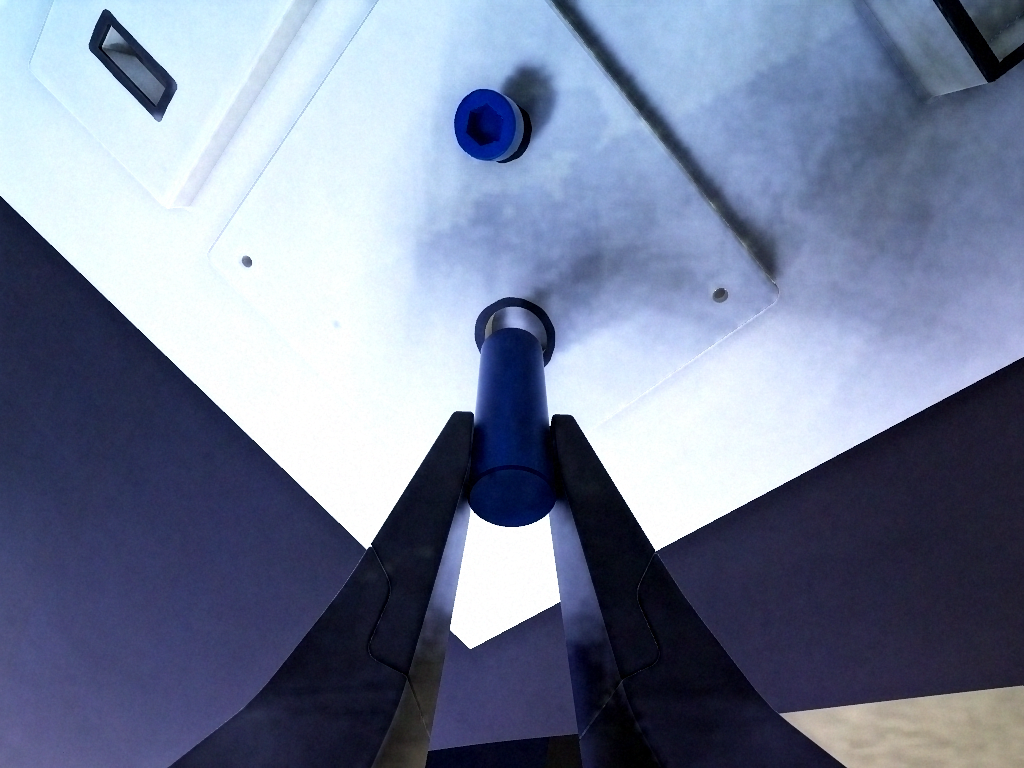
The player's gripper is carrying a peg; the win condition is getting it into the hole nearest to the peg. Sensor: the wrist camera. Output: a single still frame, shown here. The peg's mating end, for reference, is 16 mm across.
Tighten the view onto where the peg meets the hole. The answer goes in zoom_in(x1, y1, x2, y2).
zoom_in(330, 280, 660, 610)
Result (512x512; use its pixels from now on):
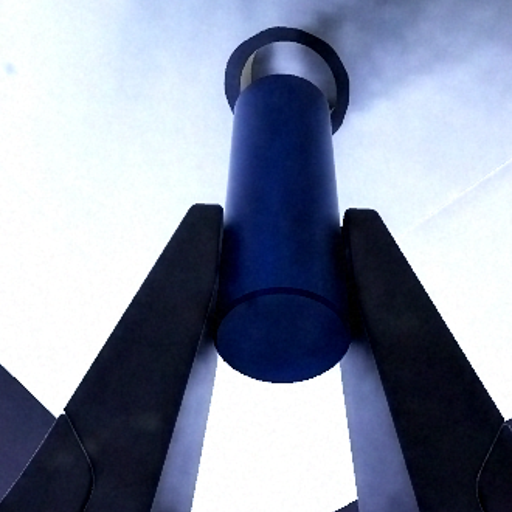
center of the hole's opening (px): (287, 90)
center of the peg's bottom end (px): (281, 114)
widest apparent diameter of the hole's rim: 100 px
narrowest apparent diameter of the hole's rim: 93 px
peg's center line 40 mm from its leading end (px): (279, 282)
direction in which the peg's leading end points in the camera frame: [0.01, -0.57, 0.82]
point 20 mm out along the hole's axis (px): (257, 130)
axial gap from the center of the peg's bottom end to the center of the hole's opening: 5.2 mm
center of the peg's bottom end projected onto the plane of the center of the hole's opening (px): (288, 105)

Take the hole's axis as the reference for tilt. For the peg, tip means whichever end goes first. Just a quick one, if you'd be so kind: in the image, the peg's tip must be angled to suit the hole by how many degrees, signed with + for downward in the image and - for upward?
+12°

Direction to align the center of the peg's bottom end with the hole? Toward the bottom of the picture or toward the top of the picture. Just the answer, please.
up

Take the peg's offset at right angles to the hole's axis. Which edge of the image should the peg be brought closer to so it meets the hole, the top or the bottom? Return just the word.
top

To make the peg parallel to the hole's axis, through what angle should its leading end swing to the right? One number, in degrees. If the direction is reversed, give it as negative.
+12
